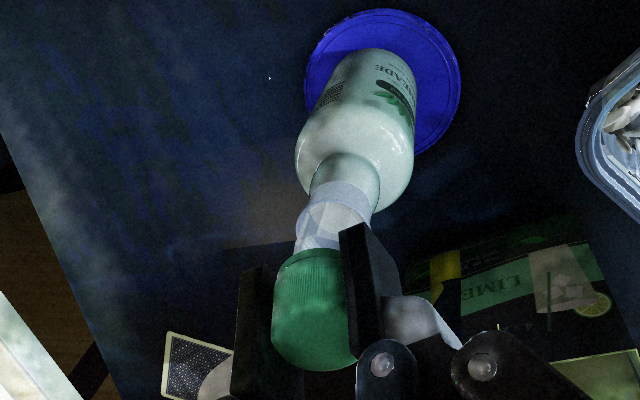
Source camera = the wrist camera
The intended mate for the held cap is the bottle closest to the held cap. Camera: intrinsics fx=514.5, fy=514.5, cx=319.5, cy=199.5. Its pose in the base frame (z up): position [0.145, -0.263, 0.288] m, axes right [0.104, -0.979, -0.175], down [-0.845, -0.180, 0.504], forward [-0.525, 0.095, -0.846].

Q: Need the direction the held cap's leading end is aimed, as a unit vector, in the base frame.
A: [0.06, 0.17, -0.98]

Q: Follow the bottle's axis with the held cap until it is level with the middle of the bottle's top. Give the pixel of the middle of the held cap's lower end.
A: [327, 261]

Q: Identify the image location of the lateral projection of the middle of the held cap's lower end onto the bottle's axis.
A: [319, 281]

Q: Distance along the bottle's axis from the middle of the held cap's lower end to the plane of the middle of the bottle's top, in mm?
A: 9 mm

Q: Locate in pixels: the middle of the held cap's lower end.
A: [321, 281]

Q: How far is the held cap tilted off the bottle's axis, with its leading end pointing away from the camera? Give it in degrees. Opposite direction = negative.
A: -2.4

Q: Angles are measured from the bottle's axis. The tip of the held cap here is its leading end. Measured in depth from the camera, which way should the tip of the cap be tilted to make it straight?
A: Away from the camera

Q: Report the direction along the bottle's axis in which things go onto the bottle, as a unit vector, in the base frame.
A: [0.00, 0.00, -1.00]

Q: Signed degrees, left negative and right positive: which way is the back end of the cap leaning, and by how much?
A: +10.3°

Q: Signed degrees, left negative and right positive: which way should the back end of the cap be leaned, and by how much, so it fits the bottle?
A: -10.3°

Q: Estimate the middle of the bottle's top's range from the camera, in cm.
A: 15.2 cm

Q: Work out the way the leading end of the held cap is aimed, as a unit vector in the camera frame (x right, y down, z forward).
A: [0.01, -0.58, 0.82]

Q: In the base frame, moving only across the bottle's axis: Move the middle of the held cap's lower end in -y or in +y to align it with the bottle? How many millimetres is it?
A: +y, 1 mm

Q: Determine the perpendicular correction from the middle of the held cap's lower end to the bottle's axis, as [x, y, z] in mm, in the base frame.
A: [-0.2, 0.6, 0.0]

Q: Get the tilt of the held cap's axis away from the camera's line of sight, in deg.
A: 44.2°
